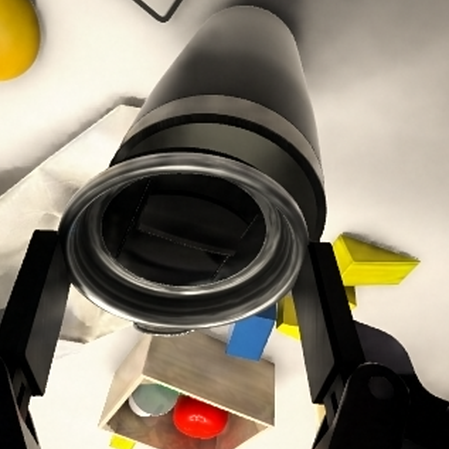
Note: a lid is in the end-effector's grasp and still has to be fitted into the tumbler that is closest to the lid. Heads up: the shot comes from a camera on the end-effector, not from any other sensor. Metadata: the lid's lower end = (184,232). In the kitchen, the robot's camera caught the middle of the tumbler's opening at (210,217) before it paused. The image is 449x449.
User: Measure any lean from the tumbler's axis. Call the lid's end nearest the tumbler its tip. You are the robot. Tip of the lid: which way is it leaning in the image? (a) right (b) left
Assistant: b
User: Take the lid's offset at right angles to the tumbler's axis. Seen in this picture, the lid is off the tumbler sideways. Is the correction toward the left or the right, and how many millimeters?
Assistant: Toward the right, 7.0 mm
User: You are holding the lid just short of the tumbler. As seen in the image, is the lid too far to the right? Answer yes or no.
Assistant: No
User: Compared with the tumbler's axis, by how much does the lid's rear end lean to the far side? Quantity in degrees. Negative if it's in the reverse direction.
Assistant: 3
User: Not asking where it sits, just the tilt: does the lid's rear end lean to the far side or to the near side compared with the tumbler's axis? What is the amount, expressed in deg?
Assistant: Far side, 3°
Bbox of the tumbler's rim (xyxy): [111, 123, 317, 286]
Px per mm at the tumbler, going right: 3.1
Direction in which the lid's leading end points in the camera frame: [0.00, -0.71, 0.71]
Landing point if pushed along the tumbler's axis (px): (189,213)
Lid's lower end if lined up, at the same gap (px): (206,236)
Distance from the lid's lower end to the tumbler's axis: 7.0 mm
